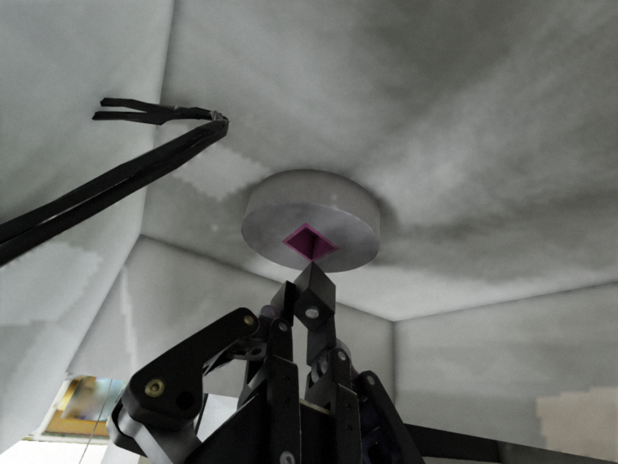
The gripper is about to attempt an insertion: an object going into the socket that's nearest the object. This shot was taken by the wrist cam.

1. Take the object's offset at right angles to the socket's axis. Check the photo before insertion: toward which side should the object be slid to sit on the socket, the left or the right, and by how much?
The left, 6.6 mm

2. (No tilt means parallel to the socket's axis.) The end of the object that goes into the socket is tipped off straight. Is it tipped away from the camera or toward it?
away

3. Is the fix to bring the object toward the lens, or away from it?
Toward the lens, 25.0 mm.
